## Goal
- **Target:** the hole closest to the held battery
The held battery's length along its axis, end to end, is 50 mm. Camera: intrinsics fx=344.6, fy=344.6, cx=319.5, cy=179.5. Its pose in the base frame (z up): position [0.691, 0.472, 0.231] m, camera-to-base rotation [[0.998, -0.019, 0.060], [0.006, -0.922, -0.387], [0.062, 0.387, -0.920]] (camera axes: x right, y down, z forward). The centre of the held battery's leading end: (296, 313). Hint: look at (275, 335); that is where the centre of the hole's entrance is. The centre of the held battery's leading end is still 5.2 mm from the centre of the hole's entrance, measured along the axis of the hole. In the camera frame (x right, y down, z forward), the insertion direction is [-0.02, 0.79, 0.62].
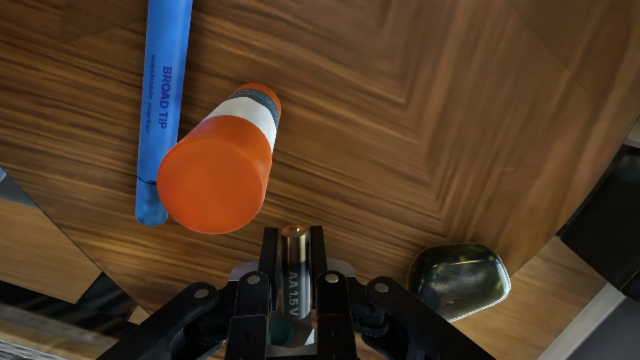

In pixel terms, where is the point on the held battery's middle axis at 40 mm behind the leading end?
(295, 244)

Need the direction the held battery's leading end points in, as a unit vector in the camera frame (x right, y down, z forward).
[-0.01, 0.97, 0.25]

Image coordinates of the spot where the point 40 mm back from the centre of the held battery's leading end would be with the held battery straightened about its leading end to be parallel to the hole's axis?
(294, 266)

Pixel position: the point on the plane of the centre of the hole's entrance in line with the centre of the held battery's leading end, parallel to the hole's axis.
(296, 319)

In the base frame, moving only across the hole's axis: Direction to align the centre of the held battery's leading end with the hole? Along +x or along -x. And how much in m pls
-x, 0.011 m

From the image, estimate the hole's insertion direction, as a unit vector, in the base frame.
[0.00, -0.96, -0.27]

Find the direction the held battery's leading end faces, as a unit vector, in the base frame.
[-0.01, -0.99, 0.15]

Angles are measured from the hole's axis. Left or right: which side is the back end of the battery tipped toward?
Right

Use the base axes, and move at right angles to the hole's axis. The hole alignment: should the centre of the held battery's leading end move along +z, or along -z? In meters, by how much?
+z, 0.009 m

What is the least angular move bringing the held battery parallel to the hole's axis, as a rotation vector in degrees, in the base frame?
[24, 0, 1]

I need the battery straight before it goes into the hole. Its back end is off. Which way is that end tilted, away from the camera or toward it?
Away from the camera.

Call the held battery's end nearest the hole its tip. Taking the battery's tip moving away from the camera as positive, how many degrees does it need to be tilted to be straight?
24°

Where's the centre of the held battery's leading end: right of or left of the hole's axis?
right

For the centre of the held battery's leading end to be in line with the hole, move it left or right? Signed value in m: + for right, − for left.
-0.012

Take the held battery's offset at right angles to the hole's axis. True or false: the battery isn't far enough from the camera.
False

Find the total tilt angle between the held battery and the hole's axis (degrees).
24 degrees
